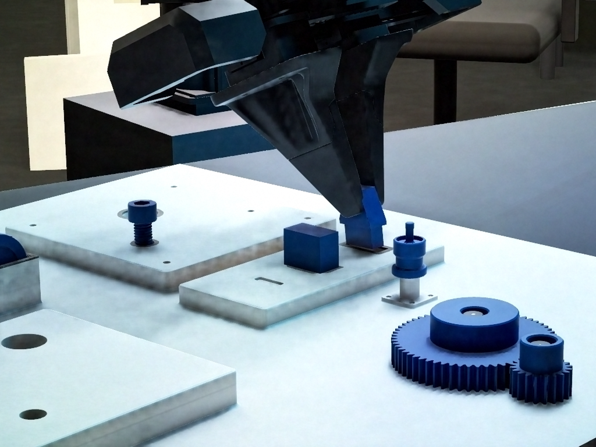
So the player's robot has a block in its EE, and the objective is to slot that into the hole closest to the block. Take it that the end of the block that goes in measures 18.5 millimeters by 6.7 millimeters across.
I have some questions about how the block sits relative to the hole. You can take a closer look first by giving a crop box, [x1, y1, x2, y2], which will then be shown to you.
[310, 200, 410, 300]
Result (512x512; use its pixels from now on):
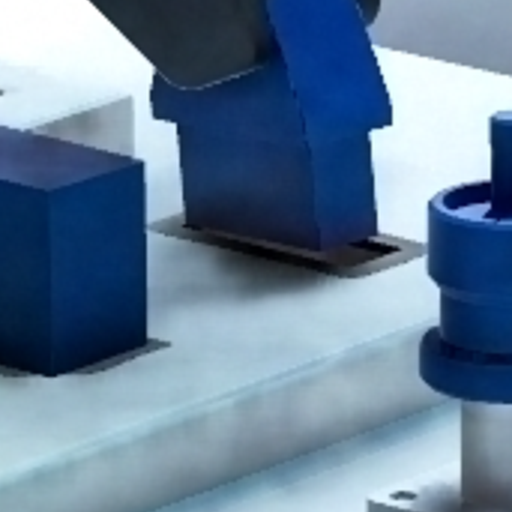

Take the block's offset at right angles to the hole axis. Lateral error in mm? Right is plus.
-1 mm

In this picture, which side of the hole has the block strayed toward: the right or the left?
It has strayed toward the left.

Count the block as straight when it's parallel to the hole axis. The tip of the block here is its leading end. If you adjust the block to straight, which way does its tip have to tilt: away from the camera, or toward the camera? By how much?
Away from the camera, 3 degrees

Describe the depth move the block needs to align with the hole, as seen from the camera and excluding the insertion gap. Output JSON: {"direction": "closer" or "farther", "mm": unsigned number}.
{"direction": "farther", "mm": 2}

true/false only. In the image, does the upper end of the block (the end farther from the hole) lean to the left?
true

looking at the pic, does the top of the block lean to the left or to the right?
left

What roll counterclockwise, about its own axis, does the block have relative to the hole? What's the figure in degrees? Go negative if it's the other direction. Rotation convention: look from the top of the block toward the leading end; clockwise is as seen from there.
-11

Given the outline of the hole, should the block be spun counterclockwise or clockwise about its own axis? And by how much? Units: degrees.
counterclockwise, 11°
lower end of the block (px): (281, 230)
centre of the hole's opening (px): (291, 237)
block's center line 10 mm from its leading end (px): (271, 116)
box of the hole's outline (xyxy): [177, 207, 406, 268]
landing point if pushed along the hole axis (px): (281, 245)
